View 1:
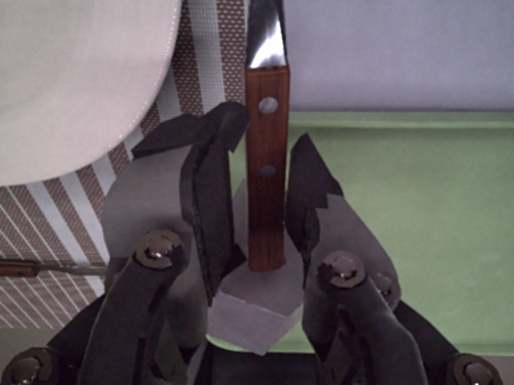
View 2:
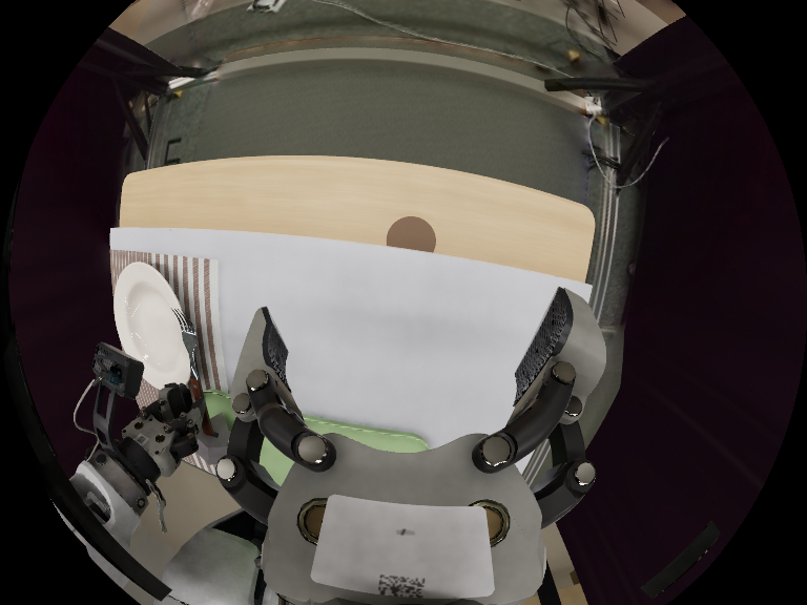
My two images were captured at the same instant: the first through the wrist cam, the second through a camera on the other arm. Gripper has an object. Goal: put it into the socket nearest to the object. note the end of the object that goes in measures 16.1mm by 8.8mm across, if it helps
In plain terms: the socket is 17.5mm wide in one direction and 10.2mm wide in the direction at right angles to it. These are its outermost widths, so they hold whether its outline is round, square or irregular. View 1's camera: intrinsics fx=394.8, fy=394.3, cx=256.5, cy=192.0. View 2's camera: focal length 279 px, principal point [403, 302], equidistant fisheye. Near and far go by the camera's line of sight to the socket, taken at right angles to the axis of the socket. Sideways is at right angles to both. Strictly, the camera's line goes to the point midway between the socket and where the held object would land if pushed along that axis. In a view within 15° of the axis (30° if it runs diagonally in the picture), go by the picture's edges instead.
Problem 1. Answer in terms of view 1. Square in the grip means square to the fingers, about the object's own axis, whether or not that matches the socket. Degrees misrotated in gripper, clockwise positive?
-9°

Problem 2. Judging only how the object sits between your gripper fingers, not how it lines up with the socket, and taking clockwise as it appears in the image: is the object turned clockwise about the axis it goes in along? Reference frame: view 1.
No

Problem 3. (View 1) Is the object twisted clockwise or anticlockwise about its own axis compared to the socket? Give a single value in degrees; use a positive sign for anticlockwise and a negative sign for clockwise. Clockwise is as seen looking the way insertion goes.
-7

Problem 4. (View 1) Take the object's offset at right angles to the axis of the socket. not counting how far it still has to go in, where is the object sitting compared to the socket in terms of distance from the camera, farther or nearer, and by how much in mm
nearer, 7.6 mm

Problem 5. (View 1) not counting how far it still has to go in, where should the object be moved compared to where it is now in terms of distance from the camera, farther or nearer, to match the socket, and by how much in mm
farther, 7.6 mm

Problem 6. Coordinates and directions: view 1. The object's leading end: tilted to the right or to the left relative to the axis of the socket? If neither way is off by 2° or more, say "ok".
Right

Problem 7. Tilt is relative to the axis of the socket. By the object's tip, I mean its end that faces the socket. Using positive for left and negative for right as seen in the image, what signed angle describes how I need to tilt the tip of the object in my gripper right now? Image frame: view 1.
13°

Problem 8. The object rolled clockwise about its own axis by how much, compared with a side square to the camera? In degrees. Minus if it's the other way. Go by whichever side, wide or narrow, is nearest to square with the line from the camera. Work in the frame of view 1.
-9

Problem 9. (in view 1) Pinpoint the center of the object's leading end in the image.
[264, 264]

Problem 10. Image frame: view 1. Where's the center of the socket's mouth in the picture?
[268, 257]

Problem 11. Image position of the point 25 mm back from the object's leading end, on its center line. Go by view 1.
[265, 230]

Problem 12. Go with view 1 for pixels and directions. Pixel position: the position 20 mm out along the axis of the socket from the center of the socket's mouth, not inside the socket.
[279, 232]

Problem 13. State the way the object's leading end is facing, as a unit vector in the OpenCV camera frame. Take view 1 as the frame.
[0.01, 0.69, 0.72]

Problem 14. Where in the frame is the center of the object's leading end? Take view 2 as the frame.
[209, 434]

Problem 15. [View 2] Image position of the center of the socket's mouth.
[213, 434]

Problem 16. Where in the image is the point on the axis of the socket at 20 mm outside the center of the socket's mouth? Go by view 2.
[212, 425]

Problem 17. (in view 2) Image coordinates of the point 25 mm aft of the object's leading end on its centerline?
[205, 421]

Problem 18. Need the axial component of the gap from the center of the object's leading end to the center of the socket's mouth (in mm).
4.2

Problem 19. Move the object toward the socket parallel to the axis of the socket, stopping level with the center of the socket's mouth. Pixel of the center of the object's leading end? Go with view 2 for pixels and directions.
[209, 436]

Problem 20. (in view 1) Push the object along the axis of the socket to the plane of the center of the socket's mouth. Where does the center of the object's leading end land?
[262, 269]
